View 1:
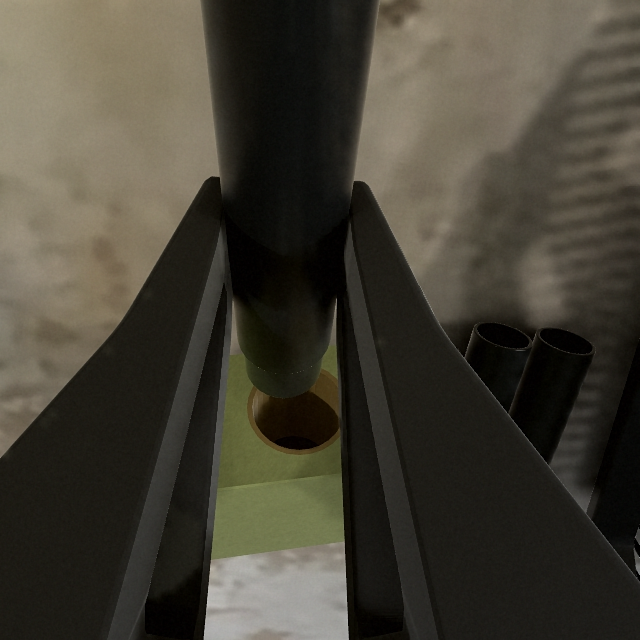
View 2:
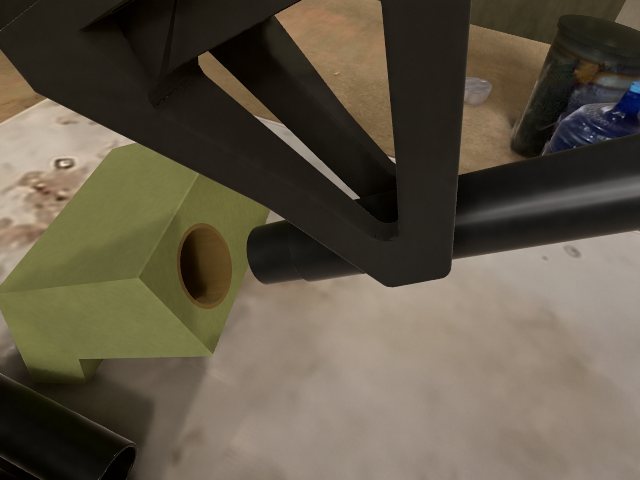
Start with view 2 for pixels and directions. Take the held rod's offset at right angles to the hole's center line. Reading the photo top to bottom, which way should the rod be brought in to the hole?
Toward the bottom

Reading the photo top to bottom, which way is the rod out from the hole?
Toward the top

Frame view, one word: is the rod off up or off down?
up

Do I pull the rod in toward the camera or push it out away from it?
Pull it in toward the camera, 3.8 mm.

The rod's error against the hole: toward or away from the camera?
Away

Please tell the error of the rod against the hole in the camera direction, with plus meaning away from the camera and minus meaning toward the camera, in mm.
+3.8 mm

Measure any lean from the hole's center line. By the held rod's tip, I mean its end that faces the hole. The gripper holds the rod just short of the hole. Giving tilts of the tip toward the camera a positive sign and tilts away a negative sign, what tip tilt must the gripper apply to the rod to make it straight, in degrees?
+2°

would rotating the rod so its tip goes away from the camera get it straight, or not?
no

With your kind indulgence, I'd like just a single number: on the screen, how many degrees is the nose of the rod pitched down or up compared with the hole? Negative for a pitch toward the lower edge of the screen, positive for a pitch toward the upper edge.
-4°

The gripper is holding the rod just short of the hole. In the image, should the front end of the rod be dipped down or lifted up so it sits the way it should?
up

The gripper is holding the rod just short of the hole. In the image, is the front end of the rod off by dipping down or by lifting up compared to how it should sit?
down
